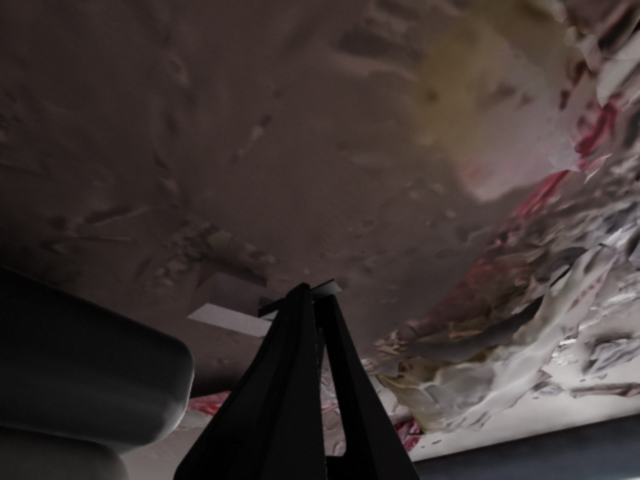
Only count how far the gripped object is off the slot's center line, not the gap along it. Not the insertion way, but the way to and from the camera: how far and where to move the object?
6.5 mm farther from the camera
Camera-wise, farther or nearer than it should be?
Nearer
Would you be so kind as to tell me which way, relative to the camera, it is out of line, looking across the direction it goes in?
Toward the camera
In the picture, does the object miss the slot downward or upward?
It misses downward in the picture.
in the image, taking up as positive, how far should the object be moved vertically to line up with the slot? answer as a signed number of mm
+5.0 mm
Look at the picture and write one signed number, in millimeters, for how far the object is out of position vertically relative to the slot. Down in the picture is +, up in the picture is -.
+5.0 mm
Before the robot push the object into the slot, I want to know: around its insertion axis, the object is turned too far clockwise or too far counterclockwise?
Too far counterclockwise
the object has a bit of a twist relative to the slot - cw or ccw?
ccw
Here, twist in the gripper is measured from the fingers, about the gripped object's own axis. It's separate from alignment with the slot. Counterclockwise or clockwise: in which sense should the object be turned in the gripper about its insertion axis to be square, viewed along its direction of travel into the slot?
Clockwise
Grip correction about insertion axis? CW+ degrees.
+14°
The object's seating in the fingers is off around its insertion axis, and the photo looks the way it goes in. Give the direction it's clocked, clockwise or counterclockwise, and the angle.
counterclockwise, 14°
